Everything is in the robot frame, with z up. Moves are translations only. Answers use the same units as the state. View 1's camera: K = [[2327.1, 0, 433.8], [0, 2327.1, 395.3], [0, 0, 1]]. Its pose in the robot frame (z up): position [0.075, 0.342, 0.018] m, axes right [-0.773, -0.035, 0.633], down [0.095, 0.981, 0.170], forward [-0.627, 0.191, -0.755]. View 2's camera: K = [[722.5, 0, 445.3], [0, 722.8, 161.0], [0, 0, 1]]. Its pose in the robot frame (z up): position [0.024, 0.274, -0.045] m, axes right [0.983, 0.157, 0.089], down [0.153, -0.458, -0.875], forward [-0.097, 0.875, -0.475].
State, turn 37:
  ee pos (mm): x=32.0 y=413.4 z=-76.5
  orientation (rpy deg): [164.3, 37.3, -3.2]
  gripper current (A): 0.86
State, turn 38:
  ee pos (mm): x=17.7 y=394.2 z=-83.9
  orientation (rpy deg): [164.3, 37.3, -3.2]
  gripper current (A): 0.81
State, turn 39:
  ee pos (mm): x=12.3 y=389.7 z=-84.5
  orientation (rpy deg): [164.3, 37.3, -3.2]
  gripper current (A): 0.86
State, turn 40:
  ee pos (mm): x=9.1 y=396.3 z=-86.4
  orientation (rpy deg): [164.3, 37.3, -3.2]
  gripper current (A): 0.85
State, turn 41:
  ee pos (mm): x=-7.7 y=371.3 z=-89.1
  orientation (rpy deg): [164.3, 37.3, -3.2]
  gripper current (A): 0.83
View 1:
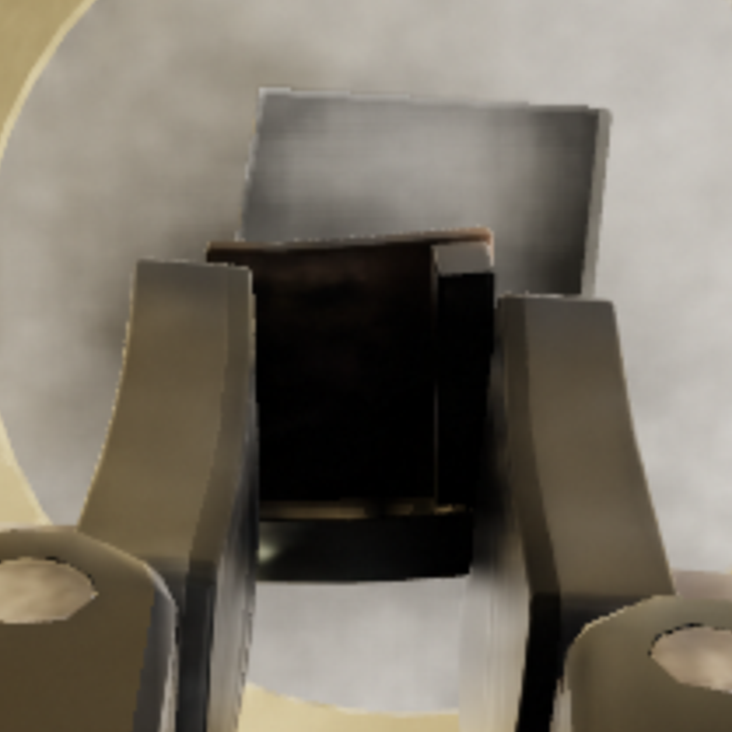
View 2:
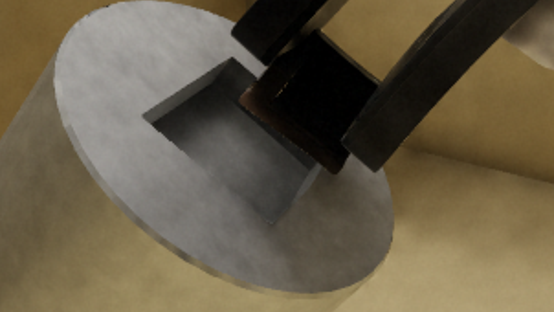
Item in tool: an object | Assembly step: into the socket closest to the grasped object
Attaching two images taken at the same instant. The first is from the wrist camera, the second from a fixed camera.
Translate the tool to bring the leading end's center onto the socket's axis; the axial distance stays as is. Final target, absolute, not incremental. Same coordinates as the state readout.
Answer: x=-10.8 y=366.4 z=-86.8
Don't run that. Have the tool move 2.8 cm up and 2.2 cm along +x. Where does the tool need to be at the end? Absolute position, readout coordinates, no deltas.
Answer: x=14.3 y=371.3 z=-61.1
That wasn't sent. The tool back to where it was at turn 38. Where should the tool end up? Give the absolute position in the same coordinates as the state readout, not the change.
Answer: x=17.7 y=394.2 z=-83.9
